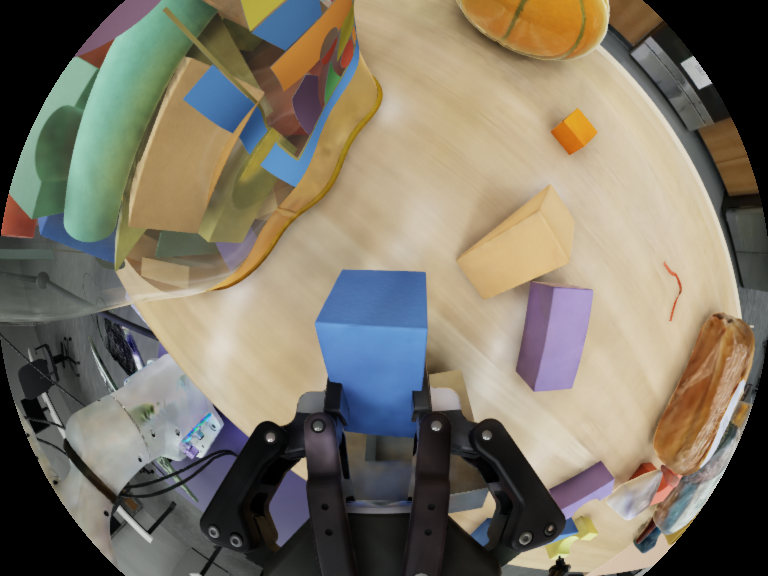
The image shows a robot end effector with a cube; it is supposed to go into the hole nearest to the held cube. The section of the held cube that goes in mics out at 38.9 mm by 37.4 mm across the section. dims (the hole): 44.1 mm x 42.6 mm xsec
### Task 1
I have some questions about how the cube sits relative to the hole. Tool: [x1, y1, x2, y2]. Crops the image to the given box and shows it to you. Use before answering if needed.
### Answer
[250, 220, 530, 500]
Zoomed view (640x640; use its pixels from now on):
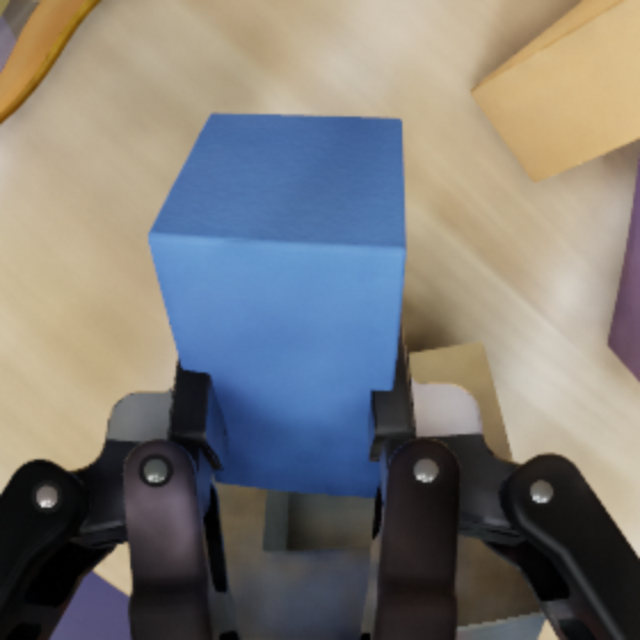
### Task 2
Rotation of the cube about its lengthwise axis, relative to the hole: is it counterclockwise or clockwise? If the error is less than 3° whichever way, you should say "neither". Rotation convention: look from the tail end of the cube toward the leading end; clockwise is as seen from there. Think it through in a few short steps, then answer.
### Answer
Across its leading end, its midline runs from (230, 418) to (381, 430)
Matched to the hole, that would run from (229, 424) to (381, 423)
So it's rolled about 6° clockwise
So: clockwise
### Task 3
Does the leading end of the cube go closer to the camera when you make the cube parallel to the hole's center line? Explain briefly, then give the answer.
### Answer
Leading end at (305, 425)
50 mm back along its center line: (295, 279)
If it were straight, that would be at (251, 272)
The difference has a component of 16.3 px closer to the camera
At about 3.19 px/mm, that's 16.3 / 3.19 = 5.1 mm
Its tail end leans asin(5.1 / 50) = 6° that way, so its leading end points farther from the camera
So: yes
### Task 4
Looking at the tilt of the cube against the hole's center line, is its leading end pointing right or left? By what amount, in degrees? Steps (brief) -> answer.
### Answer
Leading end at (305, 425)
50 mm back along its center line: (295, 279)
If it were straight, that would be at (251, 272)
The difference has a component of 39.2 px right
At about 5.26 px/mm, that's 39.2 / 5.26 = 7.5 mm
Its tail end leans asin(7.5 / 50) = 9° that way, so its leading end points left
So: left, 9°
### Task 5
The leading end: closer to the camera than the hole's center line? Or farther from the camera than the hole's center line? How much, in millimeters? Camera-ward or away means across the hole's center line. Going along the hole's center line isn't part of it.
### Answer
farther, 6.1 mm
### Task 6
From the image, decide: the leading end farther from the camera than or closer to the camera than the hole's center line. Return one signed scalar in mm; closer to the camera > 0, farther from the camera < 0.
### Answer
-6.1
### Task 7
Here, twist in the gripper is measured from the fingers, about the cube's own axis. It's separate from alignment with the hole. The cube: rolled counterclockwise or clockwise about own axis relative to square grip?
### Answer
clockwise
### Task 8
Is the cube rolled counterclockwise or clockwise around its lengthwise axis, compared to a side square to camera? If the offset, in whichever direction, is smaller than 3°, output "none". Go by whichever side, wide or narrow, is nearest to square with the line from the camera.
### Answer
clockwise
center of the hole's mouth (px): (347, 473)
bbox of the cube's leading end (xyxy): [214, 360, 384, 499]
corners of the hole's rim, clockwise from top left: (272, 416), (421, 398), (439, 536), (261, 552)
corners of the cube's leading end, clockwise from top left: (245, 360), (384, 369), (377, 499), (214, 484)
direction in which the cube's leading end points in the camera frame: [0.04, 0.85, 0.52]
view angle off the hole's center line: 33°
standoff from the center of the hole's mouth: 17.5 mm
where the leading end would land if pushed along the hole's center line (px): (318, 462)
